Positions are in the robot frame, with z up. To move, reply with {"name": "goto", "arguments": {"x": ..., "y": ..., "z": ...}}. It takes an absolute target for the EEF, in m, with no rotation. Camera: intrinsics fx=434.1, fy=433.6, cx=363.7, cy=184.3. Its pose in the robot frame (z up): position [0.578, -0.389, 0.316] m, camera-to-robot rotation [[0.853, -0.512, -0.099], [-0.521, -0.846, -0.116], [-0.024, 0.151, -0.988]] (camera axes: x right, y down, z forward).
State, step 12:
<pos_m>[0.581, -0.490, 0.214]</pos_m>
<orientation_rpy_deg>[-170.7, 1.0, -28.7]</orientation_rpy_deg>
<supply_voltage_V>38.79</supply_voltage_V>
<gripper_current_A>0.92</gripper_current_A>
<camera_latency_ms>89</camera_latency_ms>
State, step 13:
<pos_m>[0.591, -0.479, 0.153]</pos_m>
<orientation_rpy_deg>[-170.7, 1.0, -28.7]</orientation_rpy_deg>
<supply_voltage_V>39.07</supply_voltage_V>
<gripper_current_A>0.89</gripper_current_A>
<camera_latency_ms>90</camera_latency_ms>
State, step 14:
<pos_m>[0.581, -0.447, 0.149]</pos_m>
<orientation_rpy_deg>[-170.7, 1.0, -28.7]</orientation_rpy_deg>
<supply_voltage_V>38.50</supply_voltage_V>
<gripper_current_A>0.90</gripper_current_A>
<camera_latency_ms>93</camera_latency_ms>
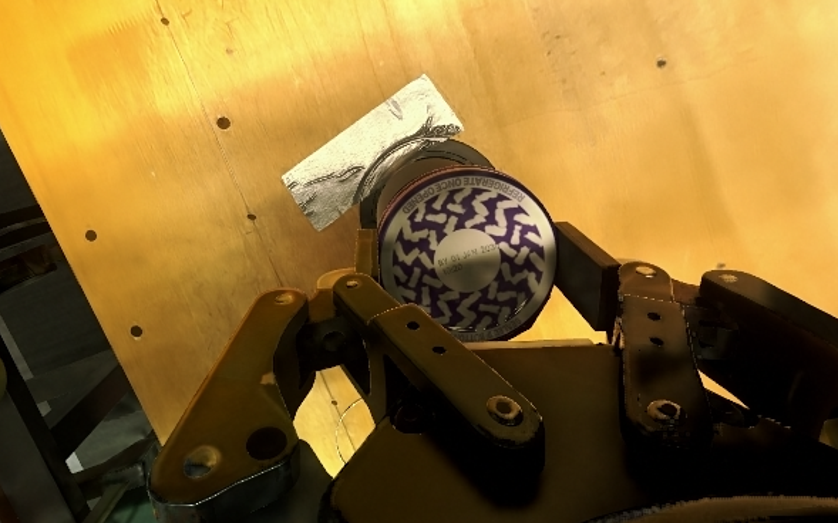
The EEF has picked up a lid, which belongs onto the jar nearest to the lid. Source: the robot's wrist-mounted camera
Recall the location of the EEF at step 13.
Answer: [0.591, -0.479, 0.153]
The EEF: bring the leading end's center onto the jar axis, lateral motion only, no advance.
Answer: {"name": "goto", "arguments": {"x": 0.581, "y": -0.466, "z": 0.149}}
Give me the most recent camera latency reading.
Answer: 93 ms
